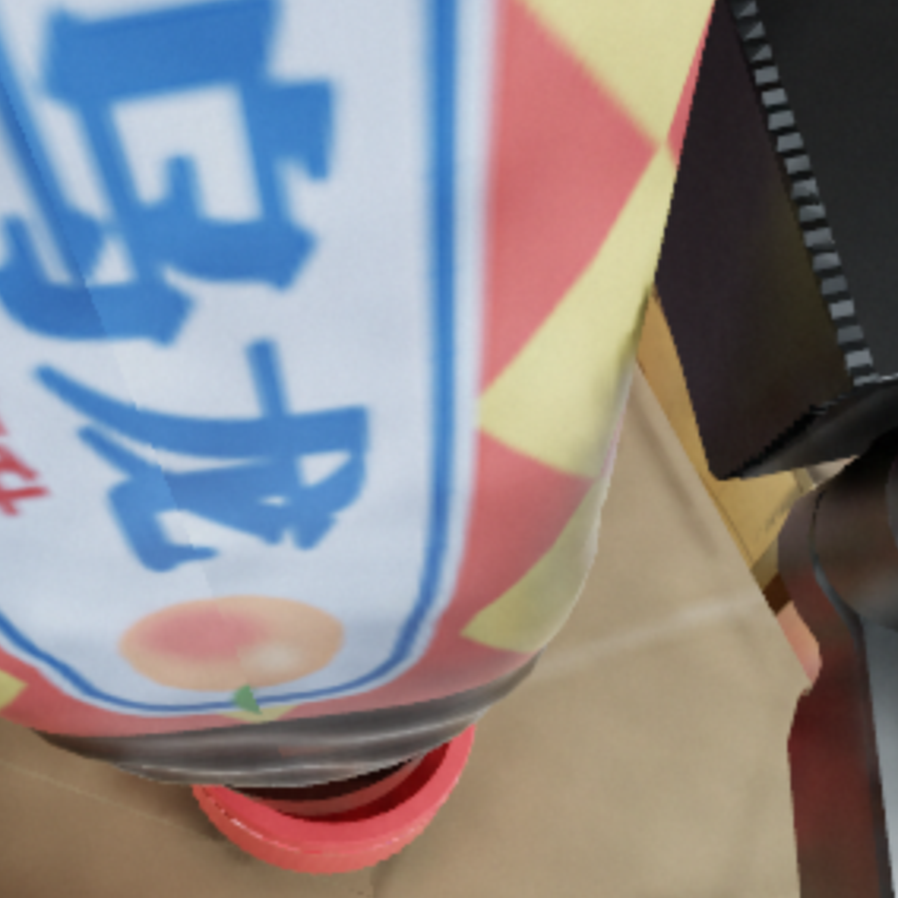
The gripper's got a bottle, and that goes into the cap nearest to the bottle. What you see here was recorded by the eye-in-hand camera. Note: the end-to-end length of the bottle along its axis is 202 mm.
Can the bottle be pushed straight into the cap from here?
No. Tilt the bottle's tail end 10° right and 4° farther from the camera, pivoting on its leading end. Move the bottle 2.0 mm right and 1.0 mm farther from the camera. Then push it straight in.
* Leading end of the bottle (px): [313, 684]
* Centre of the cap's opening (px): [326, 695]
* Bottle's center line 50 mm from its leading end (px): [260, 498]
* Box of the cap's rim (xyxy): [196, 579, 456, 822]
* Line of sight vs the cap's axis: 23°
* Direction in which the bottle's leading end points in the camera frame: [0.16, 0.50, 0.85]
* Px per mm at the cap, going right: 7.6
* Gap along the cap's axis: 4.8 mm
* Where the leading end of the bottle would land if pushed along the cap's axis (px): [310, 698]
